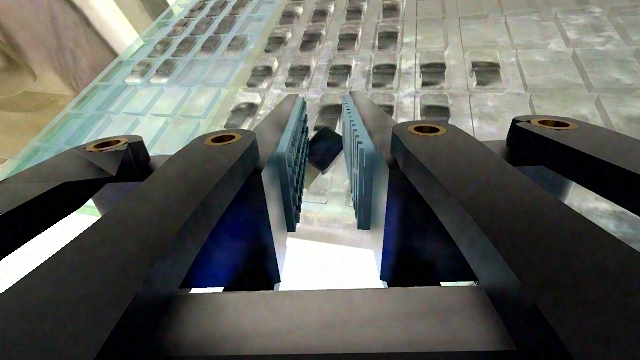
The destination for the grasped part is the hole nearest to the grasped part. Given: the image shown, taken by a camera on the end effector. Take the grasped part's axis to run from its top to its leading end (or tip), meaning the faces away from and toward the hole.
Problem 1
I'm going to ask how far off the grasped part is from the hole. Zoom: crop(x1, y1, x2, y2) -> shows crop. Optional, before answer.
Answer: crop(230, 120, 350, 240)
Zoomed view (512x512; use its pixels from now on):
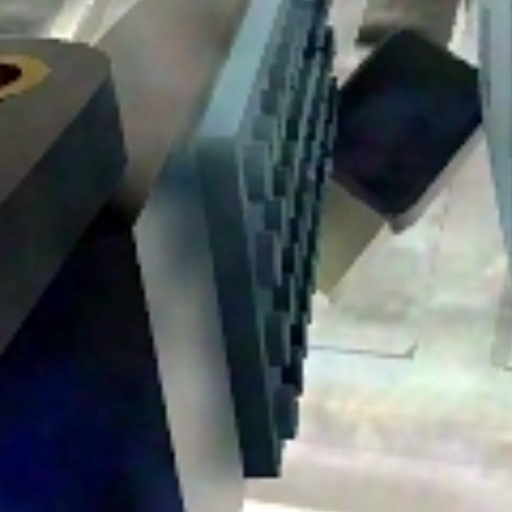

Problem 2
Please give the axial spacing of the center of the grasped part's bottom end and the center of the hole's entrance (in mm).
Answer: 6.0

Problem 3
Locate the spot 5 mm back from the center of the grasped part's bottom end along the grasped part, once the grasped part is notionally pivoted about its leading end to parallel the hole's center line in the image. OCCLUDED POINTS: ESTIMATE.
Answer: (365,148)

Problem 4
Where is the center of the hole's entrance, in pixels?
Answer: (359,211)

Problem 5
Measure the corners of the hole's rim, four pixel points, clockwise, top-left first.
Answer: (312,90), (469,98), (415,355), (237,335)

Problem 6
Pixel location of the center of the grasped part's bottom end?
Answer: (373,177)

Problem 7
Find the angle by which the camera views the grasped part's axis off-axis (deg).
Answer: 23.1

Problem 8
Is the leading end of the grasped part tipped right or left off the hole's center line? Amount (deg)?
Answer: 2.2° left

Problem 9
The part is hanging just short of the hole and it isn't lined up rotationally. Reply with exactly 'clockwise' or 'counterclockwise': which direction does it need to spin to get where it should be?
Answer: counterclockwise

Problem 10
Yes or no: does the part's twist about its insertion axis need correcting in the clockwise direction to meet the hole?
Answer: No

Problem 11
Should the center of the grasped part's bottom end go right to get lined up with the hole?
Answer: No

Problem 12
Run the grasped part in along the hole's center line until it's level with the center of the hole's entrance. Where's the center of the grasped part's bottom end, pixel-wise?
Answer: (382,209)

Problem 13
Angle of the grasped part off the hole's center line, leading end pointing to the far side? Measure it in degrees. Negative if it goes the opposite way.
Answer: 15.2

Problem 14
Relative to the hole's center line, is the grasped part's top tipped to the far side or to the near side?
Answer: Near side

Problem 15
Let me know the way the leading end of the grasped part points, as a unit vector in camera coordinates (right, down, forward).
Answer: [0.06, 0.32, 0.95]

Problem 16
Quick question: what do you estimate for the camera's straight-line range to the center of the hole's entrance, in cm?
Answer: 12.4 cm
